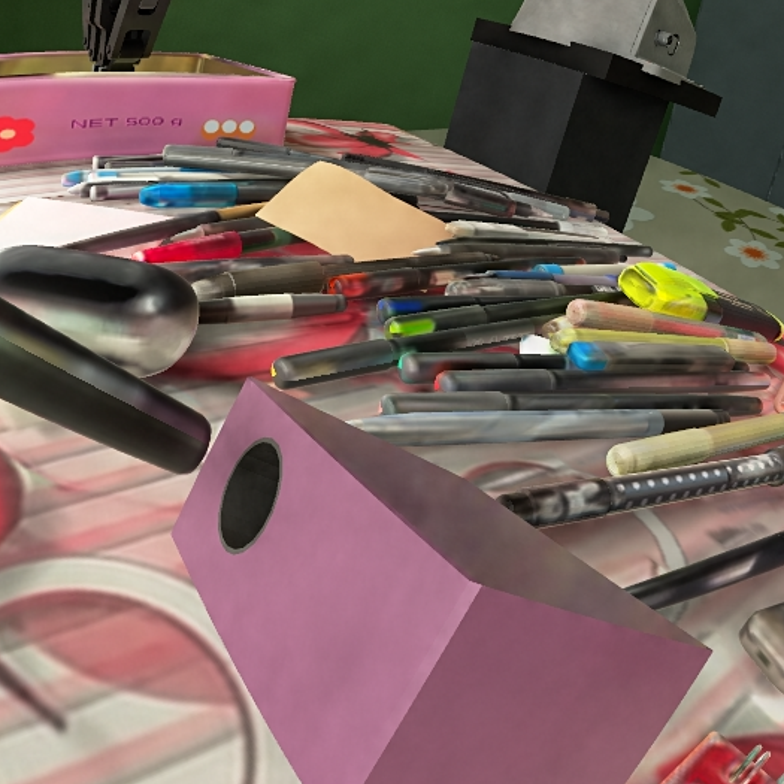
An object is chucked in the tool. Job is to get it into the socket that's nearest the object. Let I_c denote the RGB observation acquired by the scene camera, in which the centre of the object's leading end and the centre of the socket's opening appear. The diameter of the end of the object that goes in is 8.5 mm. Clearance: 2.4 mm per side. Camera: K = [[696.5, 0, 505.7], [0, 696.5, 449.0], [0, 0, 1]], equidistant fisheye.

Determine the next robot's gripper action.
Tilt the object's rear end 3° down in the image, pivoting on its leading end. Shift the object 3 mm down in the image. Then push it straight in.
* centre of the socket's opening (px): (248, 494)
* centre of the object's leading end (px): (199, 449)
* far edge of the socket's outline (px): (227, 485)
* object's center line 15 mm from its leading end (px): (83, 392)
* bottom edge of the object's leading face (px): (187, 479)
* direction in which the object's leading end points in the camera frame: [0.61, 0.39, 0.69]
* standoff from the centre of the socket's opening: 8 mm
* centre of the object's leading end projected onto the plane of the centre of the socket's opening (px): (260, 473)
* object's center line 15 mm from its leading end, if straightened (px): (79, 399)
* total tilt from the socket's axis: 3°
